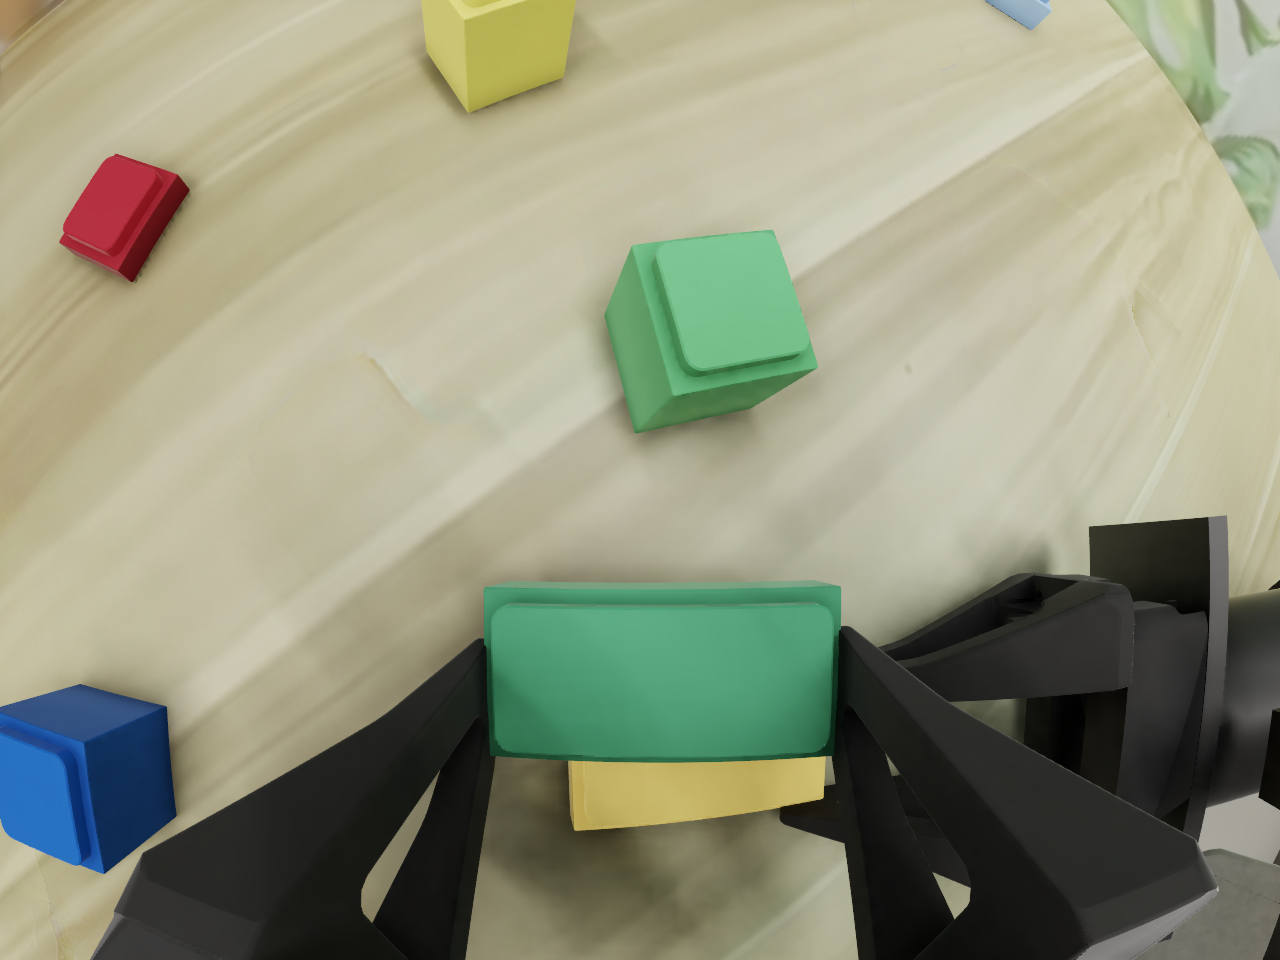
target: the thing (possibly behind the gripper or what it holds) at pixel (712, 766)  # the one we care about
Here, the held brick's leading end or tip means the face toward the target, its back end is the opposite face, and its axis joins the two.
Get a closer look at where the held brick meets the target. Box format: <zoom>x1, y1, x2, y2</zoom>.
<zoom>210, 230, 940, 960</zoom>
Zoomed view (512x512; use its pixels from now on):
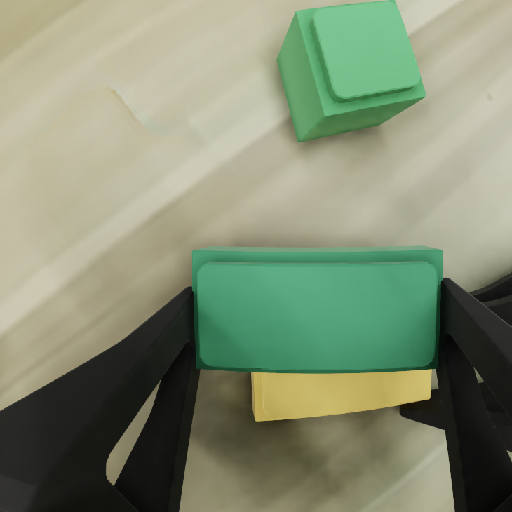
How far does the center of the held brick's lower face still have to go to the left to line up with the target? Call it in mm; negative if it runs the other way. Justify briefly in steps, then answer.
Leading end at (317, 300), target at (352, 376)
Gap along the axis ≈ 8.4 mm
Pushed straight on, it lands at (311, 296)
Its miss has a component of 42.8 px to the left
Scale that way ≈ 3.05 px/mm
Offset = 42.8 / 3.05 = 14.0 mm
Final answer: -14.0
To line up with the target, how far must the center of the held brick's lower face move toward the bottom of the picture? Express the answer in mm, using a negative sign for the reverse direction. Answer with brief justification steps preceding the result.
Leading end at (317, 300), target at (352, 376)
Gap along the axis ≈ 8.4 mm
Pushed straight on, it lands at (311, 296)
Its miss has a component of 82.8 px toward the top of the picture
Scale that way ≈ 2.98 px/mm
Offset = 82.8 / 2.98 = 27.8 mm
Final answer: 27.8
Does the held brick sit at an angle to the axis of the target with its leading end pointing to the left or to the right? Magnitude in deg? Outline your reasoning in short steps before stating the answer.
Leading end at (317, 300)
20 mm back along its center line: (317, 315)
If it were straight, that would be at (335, 314)
The difference has a component of 18.1 px to the left
At about 3.92 px/mm, that's 18.1 / 3.92 = 4.6 mm
Its back end leans asin(4.6 / 20) = 13° that way, so its leading end points to the right
Final answer: 13° right
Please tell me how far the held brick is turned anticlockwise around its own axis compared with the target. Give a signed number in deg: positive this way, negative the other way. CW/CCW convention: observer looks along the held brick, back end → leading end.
-1
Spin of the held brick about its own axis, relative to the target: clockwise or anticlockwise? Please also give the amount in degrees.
1° clockwise
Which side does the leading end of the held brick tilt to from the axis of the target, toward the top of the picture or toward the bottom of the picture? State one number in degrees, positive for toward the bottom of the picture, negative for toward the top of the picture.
-1
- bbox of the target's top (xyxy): [261, 328, 434, 420]
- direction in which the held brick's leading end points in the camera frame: [0.04, 0.10, 0.99]
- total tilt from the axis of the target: 13°
